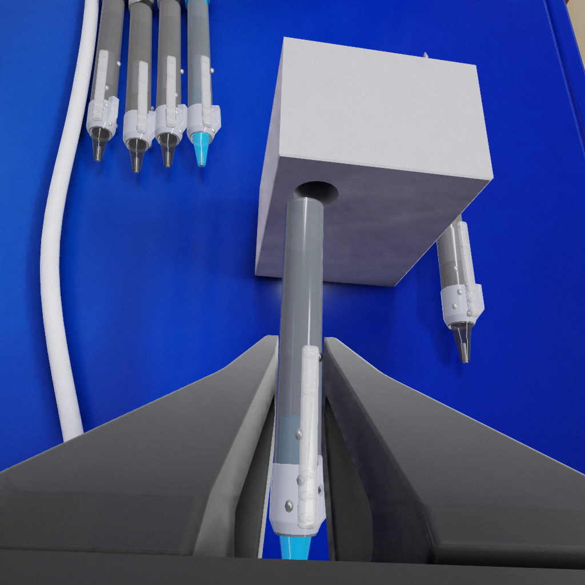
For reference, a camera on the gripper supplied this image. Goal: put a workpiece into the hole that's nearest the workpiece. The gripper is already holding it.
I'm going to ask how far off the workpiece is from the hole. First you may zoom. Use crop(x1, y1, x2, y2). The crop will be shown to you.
crop(240, 170, 410, 340)
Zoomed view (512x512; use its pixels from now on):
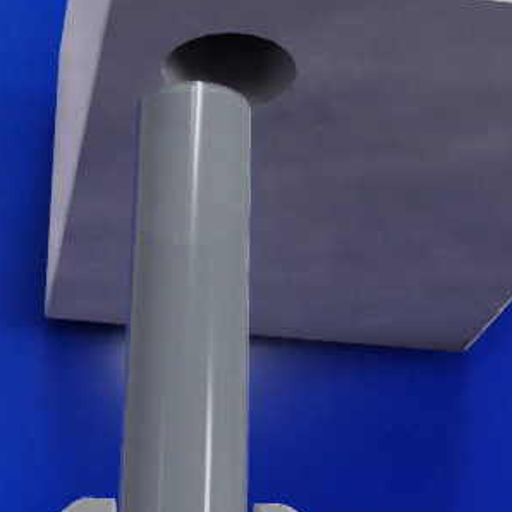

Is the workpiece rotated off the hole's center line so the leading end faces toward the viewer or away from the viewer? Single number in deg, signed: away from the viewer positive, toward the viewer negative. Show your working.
If it were straight, the workpiece would be seen about 58° from end-on
It's seen about 62° from end-on
Its tail end leans 62 - 58 = 4° away from the viewer, so its leading end points toward the viewer
=> -4

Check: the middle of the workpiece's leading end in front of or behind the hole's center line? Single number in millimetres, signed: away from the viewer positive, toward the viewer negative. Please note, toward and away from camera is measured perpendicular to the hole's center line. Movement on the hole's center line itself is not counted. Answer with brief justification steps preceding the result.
Leading end at (193, 109), hole at (229, 72)
Gap along the axis ≈ 3.4 mm
Pushed straight in, it lands at (194, 75)
Its miss has a component of 3.4 px away from the viewer
Scale that way ≈ 6.43 px/mm
Offset = 3.4 / 6.43 = 0.5 mm
=> 0.5
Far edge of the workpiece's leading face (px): (193, 136)
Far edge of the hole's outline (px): (228, 108)
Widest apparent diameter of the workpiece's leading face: 114 px
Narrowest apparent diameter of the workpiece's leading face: 55 px
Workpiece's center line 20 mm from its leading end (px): (188, 326)
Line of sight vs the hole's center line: 57 degrees
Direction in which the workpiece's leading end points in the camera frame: [0.03, -0.95, 0.31]
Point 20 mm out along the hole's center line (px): (228, 280)
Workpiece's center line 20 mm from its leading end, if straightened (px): (190, 320)
